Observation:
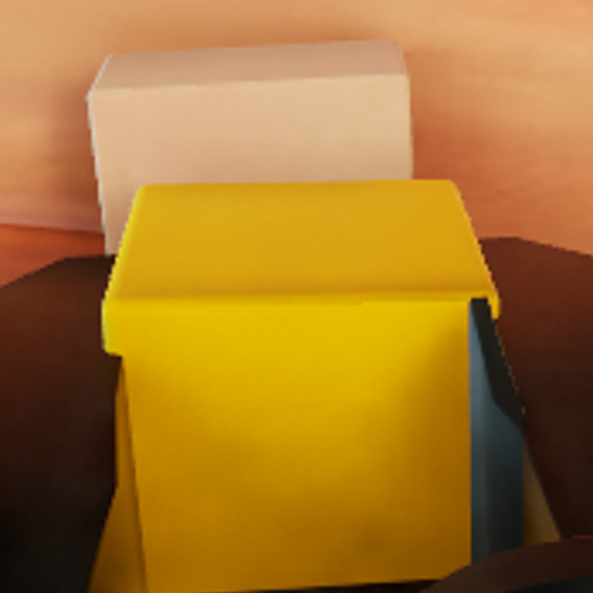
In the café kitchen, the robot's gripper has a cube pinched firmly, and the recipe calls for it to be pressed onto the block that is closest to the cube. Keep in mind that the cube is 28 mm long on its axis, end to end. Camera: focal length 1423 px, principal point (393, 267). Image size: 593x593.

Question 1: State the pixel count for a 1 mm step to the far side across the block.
10.2
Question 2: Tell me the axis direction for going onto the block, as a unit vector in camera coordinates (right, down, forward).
[-0.06, -0.38, 0.92]
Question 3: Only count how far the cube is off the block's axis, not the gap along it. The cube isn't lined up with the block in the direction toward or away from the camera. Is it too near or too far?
Too far
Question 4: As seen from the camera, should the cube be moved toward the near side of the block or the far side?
near
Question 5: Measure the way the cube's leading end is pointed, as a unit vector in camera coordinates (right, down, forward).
[-0.07, -0.36, 0.93]
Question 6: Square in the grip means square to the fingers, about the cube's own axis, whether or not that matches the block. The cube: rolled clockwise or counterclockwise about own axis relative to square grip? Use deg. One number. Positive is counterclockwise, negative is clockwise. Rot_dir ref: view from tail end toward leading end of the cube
-2
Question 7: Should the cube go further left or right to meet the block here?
left
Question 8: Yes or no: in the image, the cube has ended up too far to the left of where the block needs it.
No
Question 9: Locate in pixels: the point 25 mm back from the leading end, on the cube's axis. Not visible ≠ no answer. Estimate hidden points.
(304, 455)
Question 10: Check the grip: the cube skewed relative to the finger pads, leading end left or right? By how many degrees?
0°
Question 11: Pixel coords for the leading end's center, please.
(300, 324)
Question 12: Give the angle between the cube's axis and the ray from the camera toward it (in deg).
23°
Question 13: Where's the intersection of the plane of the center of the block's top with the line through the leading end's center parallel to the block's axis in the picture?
(300, 315)
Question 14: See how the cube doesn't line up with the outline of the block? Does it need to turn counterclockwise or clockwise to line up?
counterclockwise
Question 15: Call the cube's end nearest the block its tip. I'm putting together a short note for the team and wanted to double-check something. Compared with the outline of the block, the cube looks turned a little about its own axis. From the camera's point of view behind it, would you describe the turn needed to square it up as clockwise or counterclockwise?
Counterclockwise
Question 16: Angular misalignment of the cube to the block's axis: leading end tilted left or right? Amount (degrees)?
Left, 1°
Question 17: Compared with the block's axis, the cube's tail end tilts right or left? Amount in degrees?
Right, 1°
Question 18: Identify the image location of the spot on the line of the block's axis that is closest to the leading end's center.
(259, 241)
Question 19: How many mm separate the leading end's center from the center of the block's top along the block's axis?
2 mm
